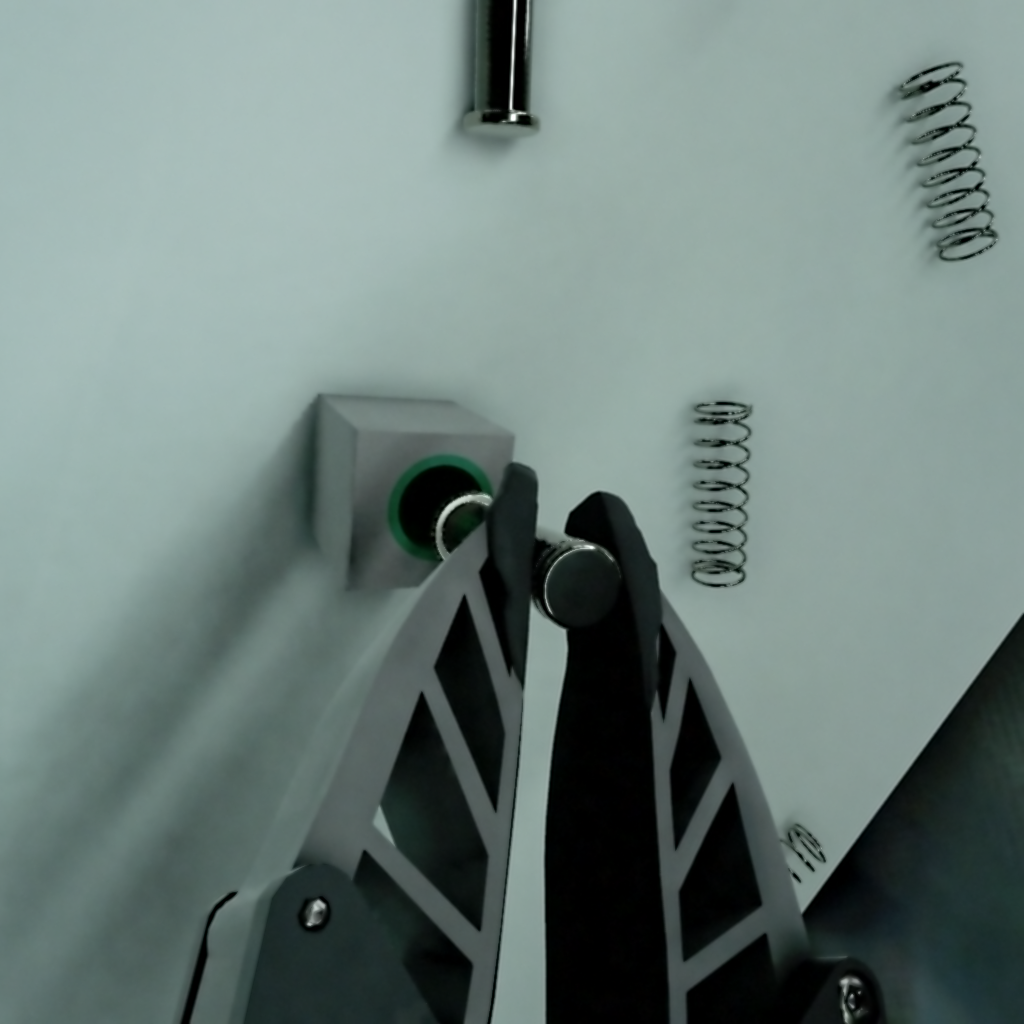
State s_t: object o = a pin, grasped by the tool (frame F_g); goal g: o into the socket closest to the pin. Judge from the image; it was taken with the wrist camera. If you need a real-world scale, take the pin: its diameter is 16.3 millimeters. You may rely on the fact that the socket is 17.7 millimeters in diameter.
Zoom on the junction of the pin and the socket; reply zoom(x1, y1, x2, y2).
zoom(370, 360, 710, 700)
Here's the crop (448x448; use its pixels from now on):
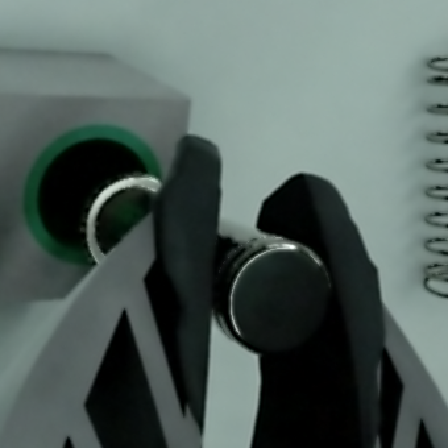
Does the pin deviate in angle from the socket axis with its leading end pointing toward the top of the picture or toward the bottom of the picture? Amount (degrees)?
Down, 12°
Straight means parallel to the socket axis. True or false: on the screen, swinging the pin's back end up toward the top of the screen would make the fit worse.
True
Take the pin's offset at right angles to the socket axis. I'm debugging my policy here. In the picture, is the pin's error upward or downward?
Downward
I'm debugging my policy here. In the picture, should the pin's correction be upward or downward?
Upward
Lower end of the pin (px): (131, 225)
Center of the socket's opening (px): (95, 196)
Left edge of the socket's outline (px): (37, 203)
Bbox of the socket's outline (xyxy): [37, 138, 150, 251]
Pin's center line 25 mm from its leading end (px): (180, 250)
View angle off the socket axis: 25°
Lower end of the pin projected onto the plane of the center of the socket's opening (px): (125, 220)
